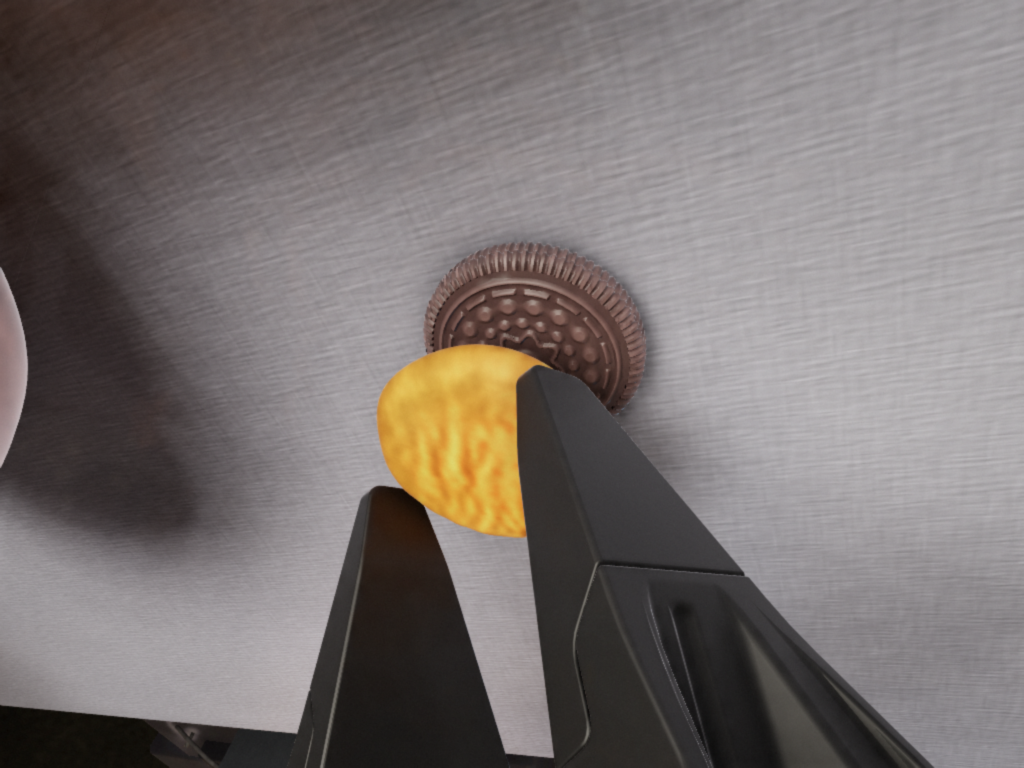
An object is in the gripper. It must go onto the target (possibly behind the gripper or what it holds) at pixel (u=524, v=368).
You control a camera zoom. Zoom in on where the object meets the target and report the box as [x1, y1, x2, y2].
[240, 180, 610, 550]
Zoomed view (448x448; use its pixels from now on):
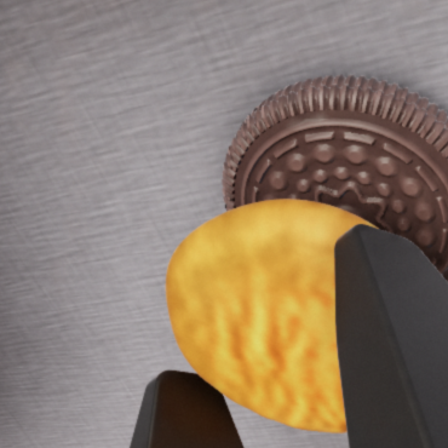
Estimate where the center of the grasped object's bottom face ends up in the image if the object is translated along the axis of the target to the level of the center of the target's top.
[336, 250]
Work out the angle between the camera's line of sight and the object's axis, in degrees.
47.3
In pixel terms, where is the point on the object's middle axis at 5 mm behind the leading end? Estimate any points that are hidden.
[304, 337]
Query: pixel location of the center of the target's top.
[344, 227]
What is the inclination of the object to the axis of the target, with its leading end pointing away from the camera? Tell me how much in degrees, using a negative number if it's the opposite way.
-0.5
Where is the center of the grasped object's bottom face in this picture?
[313, 313]
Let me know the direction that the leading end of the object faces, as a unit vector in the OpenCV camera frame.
[0.26, -0.62, 0.74]
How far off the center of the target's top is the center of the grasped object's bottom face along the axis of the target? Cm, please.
1.51 cm
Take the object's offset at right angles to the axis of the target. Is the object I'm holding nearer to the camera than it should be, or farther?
It's farther than it should be.
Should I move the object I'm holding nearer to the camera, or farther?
I should move it nearer.
